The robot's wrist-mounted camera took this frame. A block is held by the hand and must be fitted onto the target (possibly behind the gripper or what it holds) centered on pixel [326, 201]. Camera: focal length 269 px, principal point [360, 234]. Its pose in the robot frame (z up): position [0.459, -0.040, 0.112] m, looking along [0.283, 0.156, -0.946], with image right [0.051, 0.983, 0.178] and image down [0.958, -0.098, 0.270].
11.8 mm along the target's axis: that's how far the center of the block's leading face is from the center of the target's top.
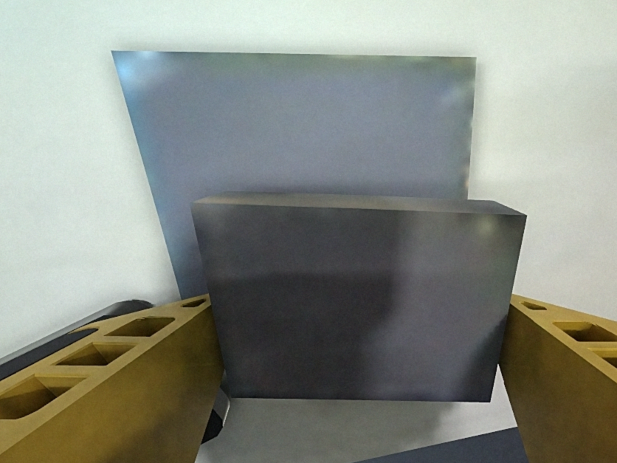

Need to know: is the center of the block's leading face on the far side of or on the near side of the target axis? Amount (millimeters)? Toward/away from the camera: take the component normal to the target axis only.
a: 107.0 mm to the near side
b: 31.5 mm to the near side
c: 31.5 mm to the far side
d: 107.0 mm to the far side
c
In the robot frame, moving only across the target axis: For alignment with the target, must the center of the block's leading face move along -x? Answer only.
Yes
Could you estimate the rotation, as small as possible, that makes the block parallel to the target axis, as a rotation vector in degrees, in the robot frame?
[-11, -2, 0]
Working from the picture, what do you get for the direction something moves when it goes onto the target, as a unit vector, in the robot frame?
[0.00, 0.00, -1.00]
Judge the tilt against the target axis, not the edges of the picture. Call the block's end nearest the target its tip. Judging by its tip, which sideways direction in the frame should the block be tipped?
Left
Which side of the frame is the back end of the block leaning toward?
Left
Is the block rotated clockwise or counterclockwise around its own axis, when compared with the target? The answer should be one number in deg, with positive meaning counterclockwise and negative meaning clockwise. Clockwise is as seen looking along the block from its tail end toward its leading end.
-3.5
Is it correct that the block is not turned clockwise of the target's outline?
No
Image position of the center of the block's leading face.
[359, 283]
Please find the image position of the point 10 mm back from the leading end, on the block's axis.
[359, 298]
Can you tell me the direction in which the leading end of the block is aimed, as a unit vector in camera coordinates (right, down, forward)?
[0.01, -0.32, 0.95]
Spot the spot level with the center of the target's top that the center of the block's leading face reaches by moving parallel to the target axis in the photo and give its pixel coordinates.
[354, 271]
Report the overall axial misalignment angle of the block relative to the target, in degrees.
11.0
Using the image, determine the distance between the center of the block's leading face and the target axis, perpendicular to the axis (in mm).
31.5
